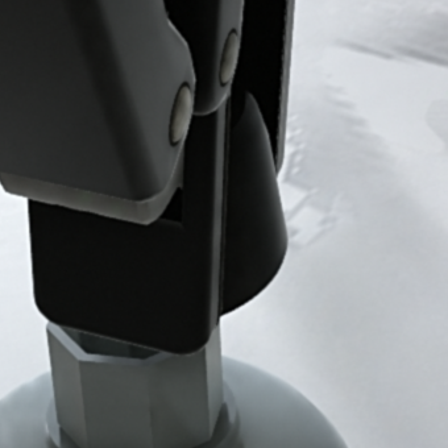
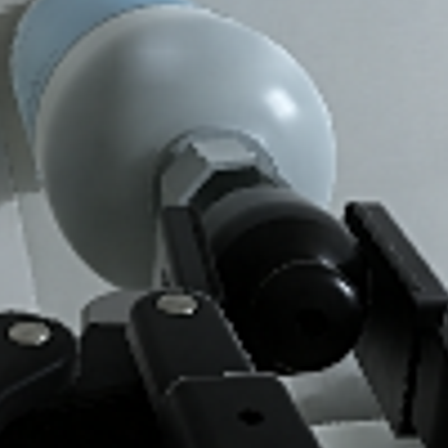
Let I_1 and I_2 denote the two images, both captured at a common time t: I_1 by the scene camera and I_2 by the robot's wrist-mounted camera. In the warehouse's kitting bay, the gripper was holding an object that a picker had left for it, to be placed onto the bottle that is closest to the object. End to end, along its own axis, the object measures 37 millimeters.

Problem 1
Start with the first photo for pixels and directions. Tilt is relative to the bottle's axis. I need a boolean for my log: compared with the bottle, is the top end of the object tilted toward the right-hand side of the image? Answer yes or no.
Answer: no
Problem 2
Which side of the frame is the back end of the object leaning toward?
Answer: Left
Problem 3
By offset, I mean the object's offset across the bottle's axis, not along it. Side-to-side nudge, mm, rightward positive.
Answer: -6.8 mm
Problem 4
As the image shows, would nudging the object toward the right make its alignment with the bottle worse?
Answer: Yes
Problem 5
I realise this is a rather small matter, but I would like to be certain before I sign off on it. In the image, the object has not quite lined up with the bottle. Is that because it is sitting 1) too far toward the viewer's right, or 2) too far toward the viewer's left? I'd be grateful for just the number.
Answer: 1
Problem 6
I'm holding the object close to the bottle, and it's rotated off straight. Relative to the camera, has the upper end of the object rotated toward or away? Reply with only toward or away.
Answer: toward
